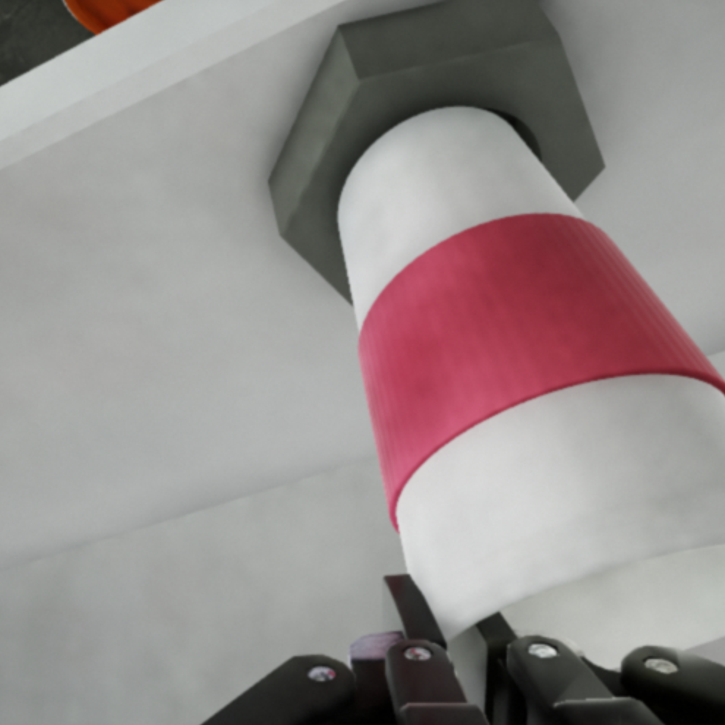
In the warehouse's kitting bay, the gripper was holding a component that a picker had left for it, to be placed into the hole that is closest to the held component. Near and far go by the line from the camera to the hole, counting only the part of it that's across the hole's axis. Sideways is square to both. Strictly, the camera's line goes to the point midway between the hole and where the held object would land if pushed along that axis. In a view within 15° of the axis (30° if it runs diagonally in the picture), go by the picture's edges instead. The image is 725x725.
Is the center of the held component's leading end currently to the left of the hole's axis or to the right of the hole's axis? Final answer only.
left
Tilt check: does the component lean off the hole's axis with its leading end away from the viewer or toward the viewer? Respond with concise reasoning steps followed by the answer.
Leading end at [429, 199]
50 mm back along its center line: [471, 294]
If it were straight, that would be at [470, 301]
The difference has a component of 5.6 px toward the viewer
At about 1.94 px/mm, that's 5.6 / 1.94 = 2.9 mm
Its back end leans asin(2.9 / 50) = 3° that way, so its leading end points away from the viewer
Answer: away
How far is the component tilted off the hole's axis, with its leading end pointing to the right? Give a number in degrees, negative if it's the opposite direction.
-1
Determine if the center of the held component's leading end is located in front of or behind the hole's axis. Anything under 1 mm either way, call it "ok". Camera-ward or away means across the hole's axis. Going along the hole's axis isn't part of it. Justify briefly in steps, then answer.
Leading end at [429, 199], hole at [441, 202]
Gap along the axis ≈ 3.4 mm
Pushed straight in, it lands at [427, 193]
Its miss has a component of 14.9 px toward the viewer
Scale that way ≈ 2.05 px/mm
Offset = 14.9 / 2.05 = 7.3 mm
Answer: in front
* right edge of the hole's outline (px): [540, 151]
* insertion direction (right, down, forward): [-0.14, -0.86, 0.49]
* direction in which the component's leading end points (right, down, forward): [-0.13, -0.83, 0.54]
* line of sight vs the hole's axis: 44°
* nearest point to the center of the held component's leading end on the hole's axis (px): [443, 209]
